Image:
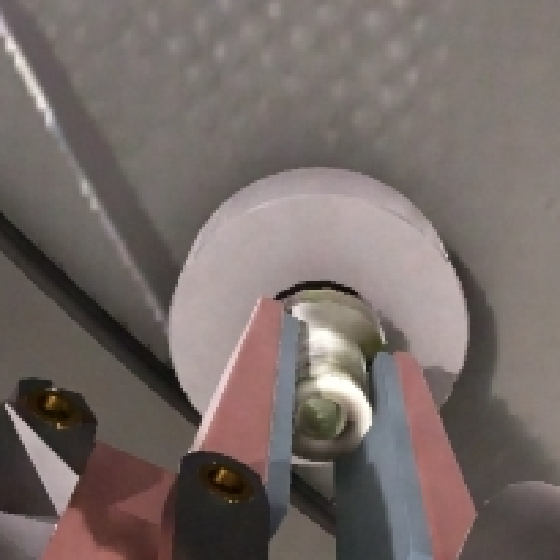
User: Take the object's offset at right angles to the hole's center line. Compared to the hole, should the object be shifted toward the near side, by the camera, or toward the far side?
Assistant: Toward the far side, 2.1 mm.
